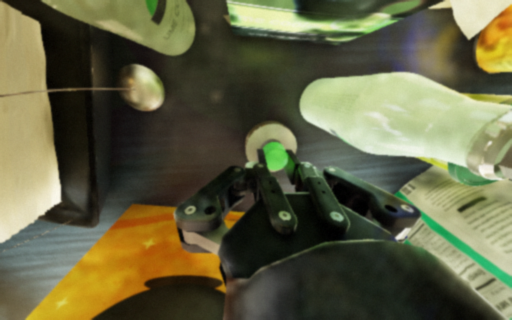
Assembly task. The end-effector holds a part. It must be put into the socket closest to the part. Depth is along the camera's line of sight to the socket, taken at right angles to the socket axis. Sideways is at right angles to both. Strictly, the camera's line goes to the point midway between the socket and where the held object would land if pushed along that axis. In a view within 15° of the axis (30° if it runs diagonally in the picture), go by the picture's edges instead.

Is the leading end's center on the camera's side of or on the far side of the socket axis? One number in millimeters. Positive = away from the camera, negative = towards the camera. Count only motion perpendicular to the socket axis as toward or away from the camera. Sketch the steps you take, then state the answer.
Leading end at (272, 152), socket at (271, 149)
Gap along the axis ≈ 11.5 mm
Pushed straight in, it lands at (271, 148)
Its miss has a component of 1.2 px towards the camera
Scale that way ≈ 0.78 px/mm
Offset = 1.2 / 0.78 = 1.5 mm
So: -1.5

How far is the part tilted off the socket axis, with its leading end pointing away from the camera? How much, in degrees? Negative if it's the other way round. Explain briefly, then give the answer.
If it were straight, the part would be seen about 25° from end-on
It's seen about 27° from end-on
Its tail end leans 27 - 25 = 2° away from the camera, so its leading end points towards the camera
So: -2

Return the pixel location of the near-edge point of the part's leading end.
(268, 142)

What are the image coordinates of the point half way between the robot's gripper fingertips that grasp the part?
(273, 156)

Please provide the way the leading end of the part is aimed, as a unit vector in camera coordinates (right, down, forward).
[-0.08, -0.47, 0.88]

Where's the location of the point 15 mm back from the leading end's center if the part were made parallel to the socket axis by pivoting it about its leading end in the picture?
(275, 158)
